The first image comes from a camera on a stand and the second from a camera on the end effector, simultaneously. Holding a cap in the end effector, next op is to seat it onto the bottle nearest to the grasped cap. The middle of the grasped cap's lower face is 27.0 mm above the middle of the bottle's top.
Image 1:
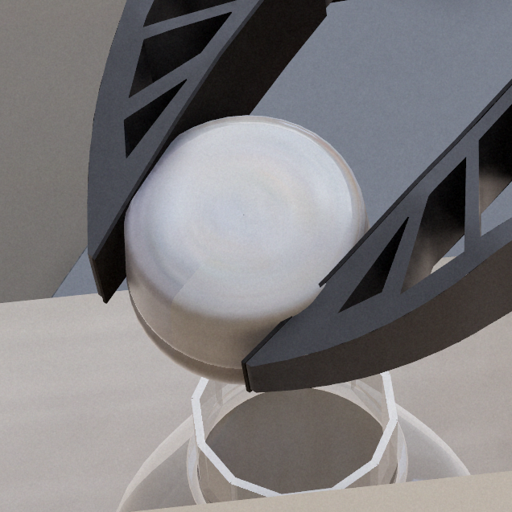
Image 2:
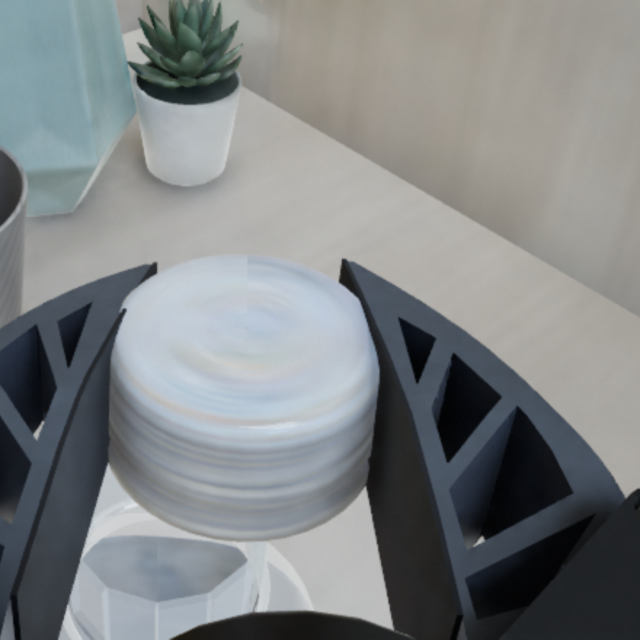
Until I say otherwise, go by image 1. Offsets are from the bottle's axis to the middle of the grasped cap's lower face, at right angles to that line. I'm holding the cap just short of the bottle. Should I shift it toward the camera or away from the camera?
I should shift it toward the camera.
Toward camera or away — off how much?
10.7 mm away from the camera.
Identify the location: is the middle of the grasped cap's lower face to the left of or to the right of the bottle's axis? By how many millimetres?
Left, 6.2 mm
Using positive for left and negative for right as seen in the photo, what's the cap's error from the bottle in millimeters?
+6.2 mm
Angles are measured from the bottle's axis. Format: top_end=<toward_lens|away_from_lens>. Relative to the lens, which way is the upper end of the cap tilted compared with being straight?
top_end=toward_lens
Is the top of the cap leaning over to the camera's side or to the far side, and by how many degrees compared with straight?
To the camera's side, 3 degrees.
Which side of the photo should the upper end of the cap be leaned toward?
The right.
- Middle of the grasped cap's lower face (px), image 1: (252, 275)
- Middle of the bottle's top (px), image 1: (294, 408)
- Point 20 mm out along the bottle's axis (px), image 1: (293, 351)
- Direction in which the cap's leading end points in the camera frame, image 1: [0.06, 0.48, 0.87]
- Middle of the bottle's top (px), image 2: (164, 516)
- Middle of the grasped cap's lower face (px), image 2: (239, 434)
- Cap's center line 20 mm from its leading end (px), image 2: (246, 332)
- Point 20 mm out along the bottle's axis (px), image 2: (165, 438)
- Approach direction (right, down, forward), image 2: [-0.04, 0.80, 0.60]
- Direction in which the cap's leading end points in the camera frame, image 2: [-0.04, 0.83, 0.55]
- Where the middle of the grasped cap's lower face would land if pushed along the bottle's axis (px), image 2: (231, 541)
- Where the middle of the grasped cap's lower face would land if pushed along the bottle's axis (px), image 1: (256, 355)
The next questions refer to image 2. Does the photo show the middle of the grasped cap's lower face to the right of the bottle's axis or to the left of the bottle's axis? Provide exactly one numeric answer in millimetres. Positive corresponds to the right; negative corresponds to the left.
11.5
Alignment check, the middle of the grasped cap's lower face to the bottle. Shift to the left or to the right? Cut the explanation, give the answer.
Left
